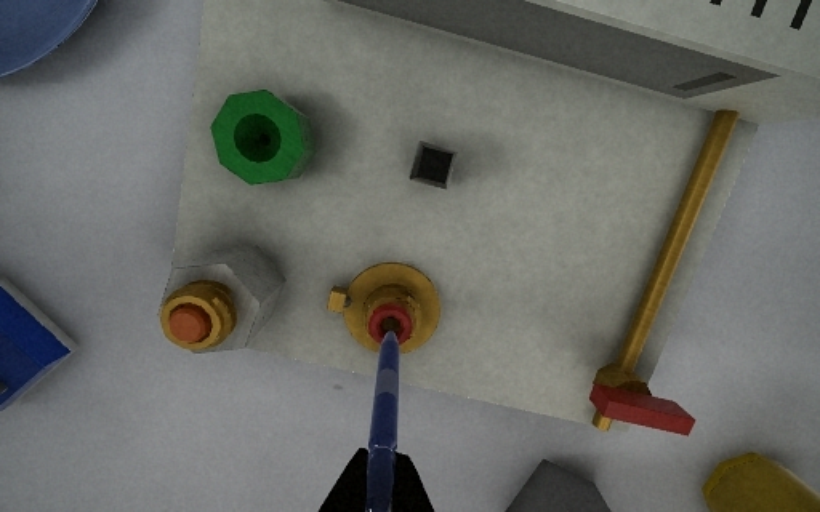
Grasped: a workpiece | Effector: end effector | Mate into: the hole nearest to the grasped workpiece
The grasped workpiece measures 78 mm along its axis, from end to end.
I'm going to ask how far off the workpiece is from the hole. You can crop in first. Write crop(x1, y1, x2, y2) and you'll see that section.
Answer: crop(300, 260, 470, 430)
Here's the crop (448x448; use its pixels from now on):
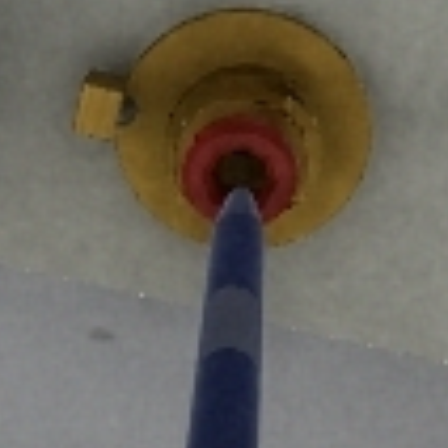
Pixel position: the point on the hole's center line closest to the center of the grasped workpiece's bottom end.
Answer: (239, 184)
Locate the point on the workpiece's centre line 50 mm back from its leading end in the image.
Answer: (223, 433)
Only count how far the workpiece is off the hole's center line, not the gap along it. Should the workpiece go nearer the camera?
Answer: Yes
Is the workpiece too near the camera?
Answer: No
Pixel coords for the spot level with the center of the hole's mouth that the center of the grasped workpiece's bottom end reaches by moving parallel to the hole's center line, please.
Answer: (241, 192)
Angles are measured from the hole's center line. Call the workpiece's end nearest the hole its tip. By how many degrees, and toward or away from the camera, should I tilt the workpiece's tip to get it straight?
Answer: 6.0 degrees, away from the camera.
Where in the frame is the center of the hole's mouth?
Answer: (239, 179)
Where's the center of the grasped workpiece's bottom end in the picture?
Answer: (241, 196)
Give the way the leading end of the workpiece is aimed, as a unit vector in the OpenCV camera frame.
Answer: [-0.01, -0.33, 0.95]
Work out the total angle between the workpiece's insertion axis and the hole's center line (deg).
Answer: 6.1 degrees
